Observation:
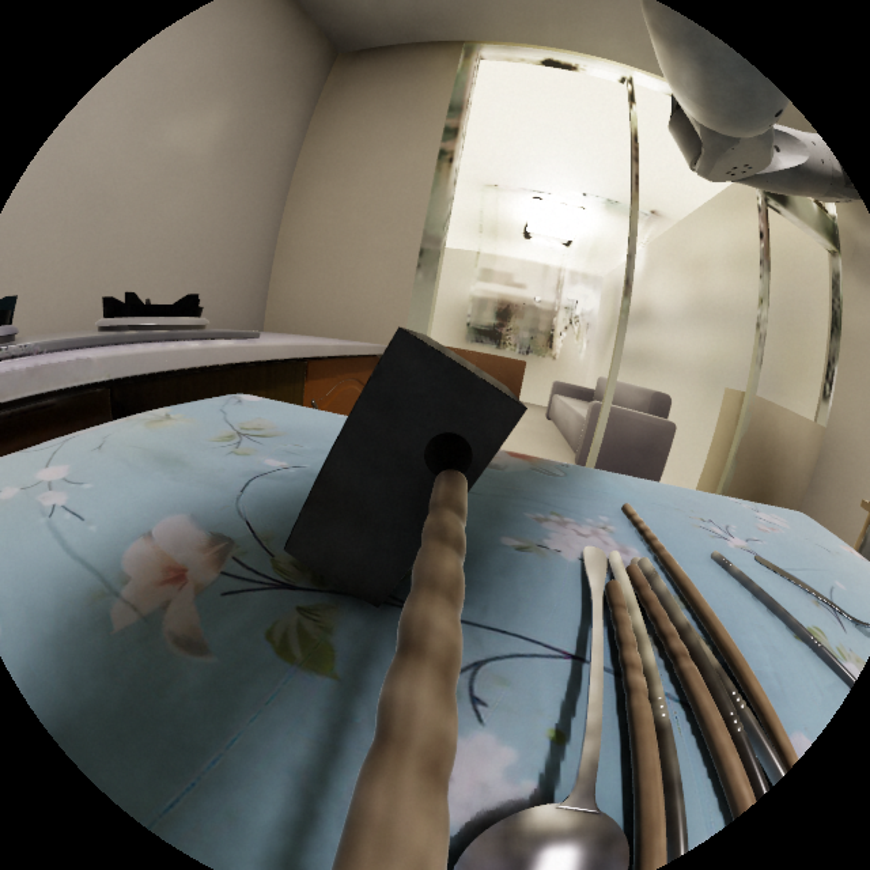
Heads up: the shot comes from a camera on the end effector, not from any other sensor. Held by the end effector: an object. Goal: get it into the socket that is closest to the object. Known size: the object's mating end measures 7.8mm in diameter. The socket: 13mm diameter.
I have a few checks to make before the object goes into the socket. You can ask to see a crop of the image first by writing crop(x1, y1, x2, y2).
crop(360, 400, 520, 560)
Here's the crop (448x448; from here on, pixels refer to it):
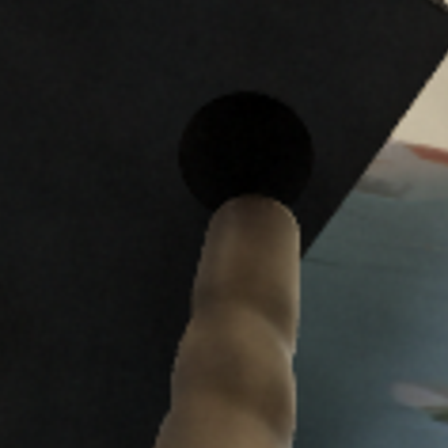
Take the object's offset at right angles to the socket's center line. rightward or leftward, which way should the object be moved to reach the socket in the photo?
leftward
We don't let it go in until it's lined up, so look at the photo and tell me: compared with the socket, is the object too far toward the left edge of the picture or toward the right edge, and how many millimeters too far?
Toward the right edge, 1.9 mm
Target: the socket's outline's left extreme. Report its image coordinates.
(178, 145)
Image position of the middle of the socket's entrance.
(245, 157)
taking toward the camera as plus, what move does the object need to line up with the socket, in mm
+2.6 mm
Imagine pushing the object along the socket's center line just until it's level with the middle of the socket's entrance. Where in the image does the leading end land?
(260, 186)
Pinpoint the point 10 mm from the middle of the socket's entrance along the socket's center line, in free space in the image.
(238, 194)
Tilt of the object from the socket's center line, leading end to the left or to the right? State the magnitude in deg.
0 deg
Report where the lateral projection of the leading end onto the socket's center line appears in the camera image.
(236, 201)
